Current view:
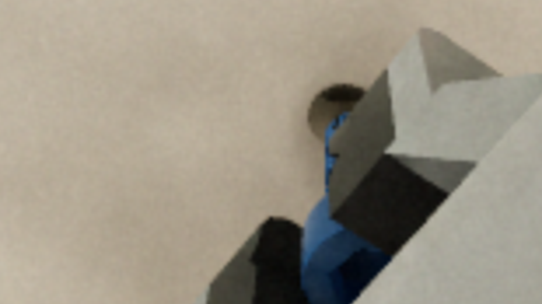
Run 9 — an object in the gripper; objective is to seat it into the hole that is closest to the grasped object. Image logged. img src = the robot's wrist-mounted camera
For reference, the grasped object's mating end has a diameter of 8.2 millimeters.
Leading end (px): [359, 140]
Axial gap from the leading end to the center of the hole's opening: 10.5 mm
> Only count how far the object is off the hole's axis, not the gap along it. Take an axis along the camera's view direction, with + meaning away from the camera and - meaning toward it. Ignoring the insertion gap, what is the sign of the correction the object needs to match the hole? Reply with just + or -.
+
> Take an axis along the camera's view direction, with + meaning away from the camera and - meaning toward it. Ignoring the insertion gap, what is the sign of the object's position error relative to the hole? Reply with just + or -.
-
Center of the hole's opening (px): [344, 117]
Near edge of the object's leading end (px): [358, 109]
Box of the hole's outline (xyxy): [309, 86, 378, 148]
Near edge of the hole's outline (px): [342, 85]
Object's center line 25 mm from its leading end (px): [371, 262]
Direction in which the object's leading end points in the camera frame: [-0.01, -0.41, 0.91]
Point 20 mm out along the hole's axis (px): [346, 198]
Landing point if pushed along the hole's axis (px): [357, 102]
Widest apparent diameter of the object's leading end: 69 px
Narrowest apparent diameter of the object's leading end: 61 px
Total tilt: 1°
